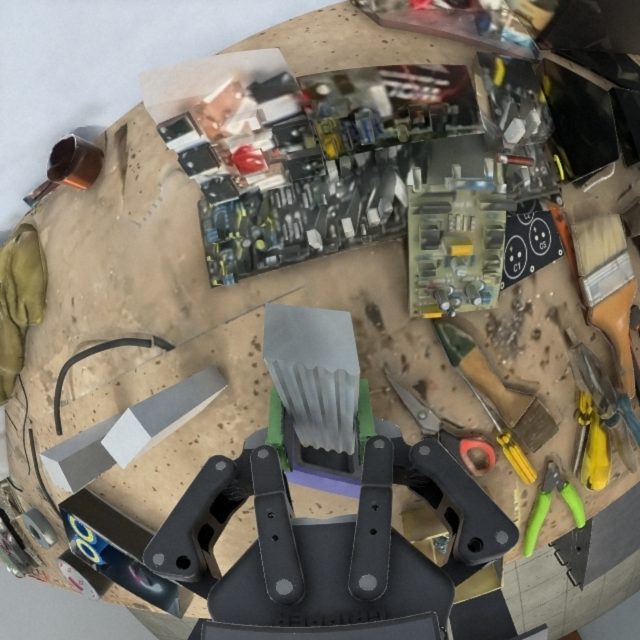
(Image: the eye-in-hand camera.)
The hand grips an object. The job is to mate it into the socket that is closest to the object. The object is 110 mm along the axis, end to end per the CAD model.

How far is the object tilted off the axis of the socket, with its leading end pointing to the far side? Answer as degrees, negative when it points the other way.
15
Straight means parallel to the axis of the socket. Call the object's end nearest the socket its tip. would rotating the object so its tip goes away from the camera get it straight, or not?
no
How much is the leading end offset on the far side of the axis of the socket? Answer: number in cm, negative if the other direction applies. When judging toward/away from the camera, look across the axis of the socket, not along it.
0.9
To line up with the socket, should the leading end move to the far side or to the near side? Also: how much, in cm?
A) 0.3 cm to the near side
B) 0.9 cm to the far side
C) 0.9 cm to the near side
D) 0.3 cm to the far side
C
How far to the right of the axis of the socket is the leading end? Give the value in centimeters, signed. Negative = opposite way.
-0.3
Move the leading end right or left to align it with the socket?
Right
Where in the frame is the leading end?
(325, 430)
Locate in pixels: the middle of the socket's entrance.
(326, 448)
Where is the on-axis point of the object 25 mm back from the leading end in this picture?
(322, 417)
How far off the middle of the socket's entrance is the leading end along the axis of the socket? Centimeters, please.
0.7 cm
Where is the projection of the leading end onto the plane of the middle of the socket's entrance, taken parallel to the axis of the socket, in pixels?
(324, 436)
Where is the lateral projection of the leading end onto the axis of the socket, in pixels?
(327, 443)
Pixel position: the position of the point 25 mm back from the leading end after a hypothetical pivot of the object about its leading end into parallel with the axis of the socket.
(330, 409)
